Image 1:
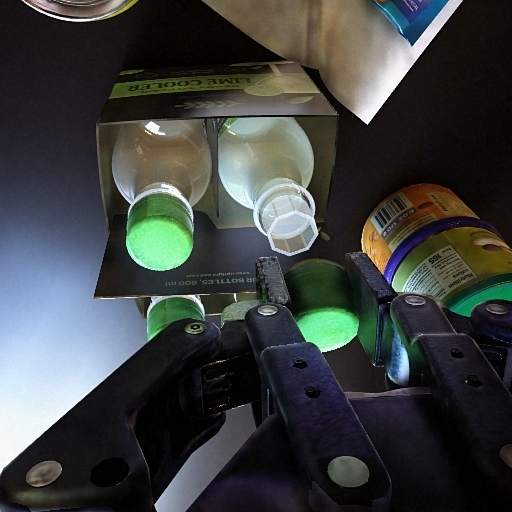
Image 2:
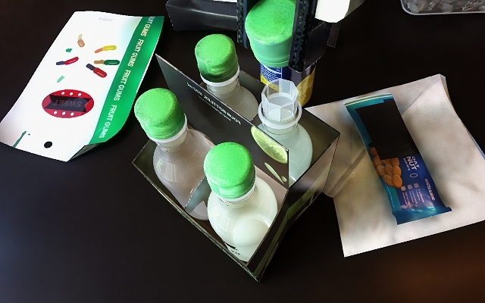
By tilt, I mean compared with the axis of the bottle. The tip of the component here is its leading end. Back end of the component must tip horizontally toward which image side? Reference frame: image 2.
Right
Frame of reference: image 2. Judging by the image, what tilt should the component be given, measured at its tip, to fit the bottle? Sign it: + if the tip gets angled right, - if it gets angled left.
-10°
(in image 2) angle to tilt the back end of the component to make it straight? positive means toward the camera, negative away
-9°
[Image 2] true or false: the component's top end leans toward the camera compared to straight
true
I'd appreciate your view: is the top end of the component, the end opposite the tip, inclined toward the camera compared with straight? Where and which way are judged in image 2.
Yes
